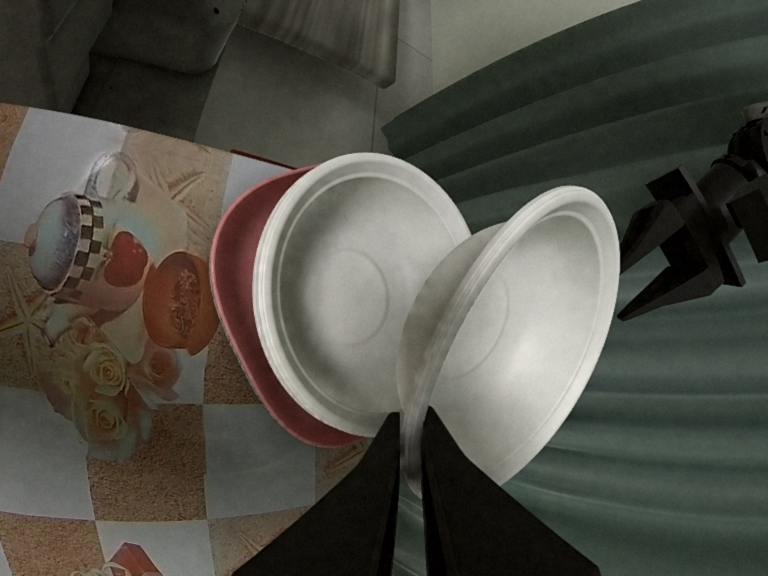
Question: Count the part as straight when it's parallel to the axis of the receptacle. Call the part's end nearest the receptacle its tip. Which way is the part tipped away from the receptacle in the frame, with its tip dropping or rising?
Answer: rising
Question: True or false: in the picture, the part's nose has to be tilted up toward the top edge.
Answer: False
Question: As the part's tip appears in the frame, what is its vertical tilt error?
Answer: Tip tilted up
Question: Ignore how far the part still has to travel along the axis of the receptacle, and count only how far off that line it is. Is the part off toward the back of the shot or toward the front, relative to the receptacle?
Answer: Toward the back
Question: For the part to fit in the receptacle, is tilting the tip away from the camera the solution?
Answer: No
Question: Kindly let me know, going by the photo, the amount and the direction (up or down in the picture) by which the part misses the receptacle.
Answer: Down, 17.4 mm
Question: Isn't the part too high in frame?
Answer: No
